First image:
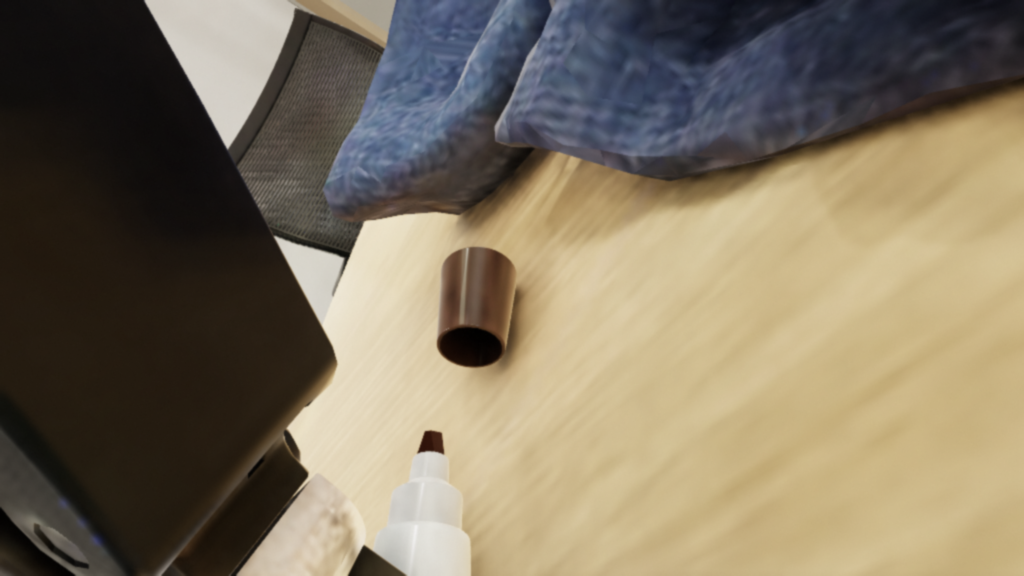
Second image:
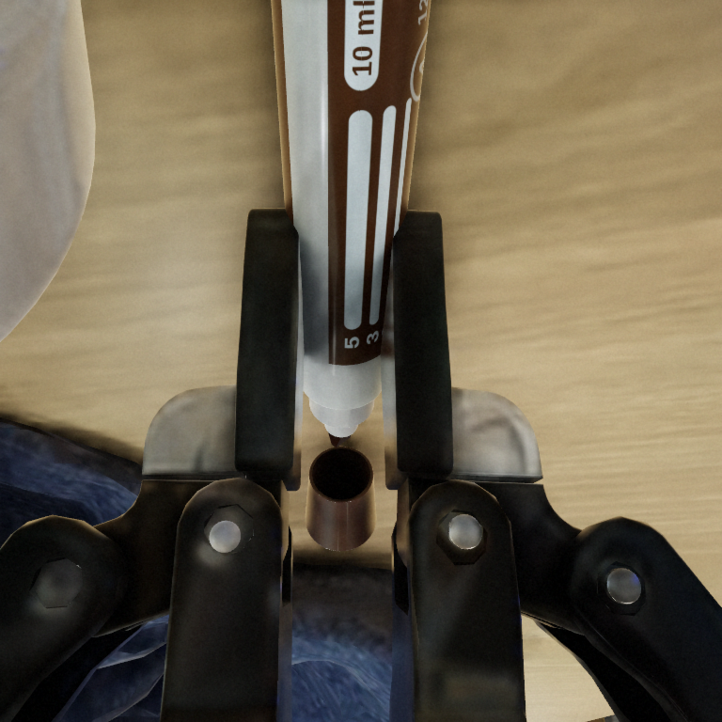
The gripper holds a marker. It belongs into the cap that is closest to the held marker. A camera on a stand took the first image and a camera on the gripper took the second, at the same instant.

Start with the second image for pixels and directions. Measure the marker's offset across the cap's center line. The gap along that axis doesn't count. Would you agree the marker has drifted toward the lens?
Yes
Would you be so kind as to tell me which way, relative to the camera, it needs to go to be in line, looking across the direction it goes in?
Away from the camera
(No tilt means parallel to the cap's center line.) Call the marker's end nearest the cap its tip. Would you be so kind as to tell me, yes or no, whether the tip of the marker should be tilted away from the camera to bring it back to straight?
Yes
